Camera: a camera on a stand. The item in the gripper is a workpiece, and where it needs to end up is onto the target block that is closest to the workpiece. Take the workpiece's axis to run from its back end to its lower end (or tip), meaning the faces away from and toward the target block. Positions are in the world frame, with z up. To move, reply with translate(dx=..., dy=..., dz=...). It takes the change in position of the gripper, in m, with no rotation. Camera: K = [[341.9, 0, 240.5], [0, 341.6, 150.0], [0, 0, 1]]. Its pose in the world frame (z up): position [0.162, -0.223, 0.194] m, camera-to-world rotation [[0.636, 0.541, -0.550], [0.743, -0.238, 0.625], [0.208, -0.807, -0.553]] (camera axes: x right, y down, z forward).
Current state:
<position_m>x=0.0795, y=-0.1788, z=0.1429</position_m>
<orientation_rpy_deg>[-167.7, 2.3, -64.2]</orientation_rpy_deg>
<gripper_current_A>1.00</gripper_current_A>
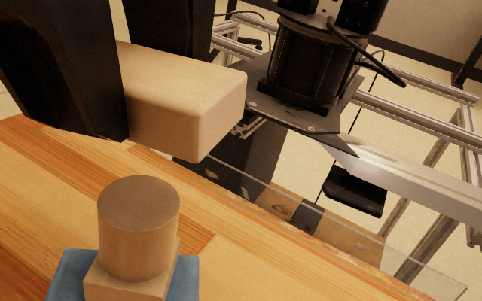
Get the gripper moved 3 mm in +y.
translate(dx=0.0000, dy=0.0030, dz=0.0000)
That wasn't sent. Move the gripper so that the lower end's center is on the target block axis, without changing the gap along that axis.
translate(dx=0.0021, dy=0.0031, dz=0.0000)
